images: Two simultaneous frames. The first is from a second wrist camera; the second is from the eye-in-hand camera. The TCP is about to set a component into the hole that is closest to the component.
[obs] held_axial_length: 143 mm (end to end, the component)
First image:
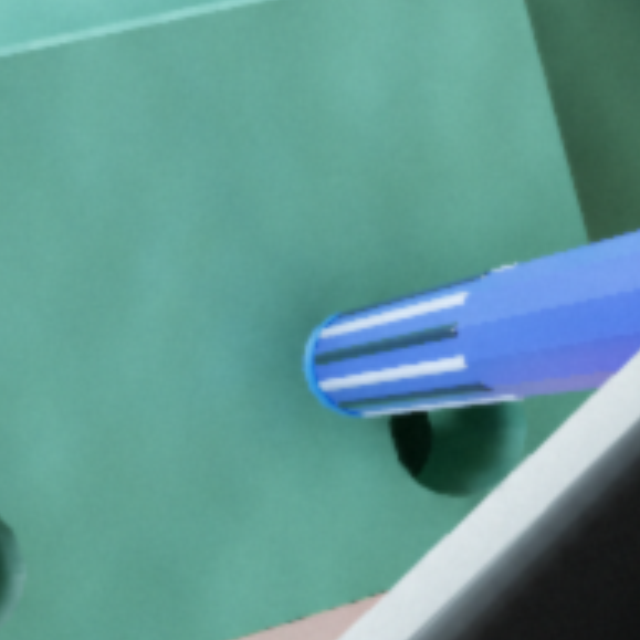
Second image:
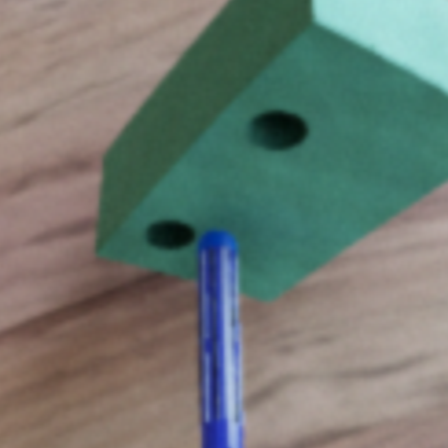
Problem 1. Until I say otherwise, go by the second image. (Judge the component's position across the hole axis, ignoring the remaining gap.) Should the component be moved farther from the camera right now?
Yes
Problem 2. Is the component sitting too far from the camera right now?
No
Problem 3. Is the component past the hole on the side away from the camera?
No
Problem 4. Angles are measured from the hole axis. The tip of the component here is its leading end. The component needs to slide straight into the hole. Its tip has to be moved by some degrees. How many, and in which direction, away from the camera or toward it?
2.2 degrees, toward the camera.
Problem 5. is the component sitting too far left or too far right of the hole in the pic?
too far right
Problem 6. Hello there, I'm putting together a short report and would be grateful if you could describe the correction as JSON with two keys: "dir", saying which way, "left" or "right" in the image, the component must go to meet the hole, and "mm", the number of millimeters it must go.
{"dir": "left", "mm": 8}
